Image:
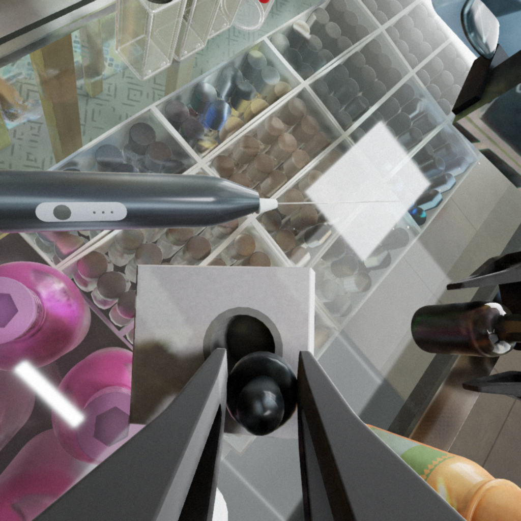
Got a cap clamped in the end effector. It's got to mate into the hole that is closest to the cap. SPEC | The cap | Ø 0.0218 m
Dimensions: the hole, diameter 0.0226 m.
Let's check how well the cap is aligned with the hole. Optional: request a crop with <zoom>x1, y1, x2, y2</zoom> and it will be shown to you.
<zoom>200, 250, 430, 480</zoom>
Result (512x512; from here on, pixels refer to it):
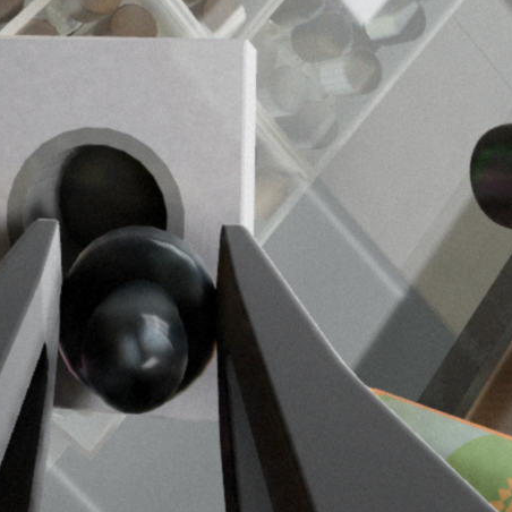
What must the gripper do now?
Swing the cap's rear end 9 degrees left and 3 degrees down in the image, pivoting on its leading end. Shift the cap 8 mm left and 11 mm up in the image. Then push it straight in.
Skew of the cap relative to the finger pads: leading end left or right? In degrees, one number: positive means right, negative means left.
0
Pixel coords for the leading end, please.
(139, 302)
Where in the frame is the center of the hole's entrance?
(93, 218)
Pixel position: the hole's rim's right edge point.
(167, 221)
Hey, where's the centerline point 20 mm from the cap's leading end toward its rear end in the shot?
(136, 335)
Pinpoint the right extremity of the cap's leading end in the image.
(215, 303)
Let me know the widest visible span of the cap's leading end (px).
157
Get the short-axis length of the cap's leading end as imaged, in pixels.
151
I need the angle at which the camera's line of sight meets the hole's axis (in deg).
16
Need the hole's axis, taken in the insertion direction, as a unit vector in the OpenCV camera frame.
[0.18, 0.07, 0.98]
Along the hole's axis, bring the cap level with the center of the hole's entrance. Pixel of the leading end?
(144, 294)
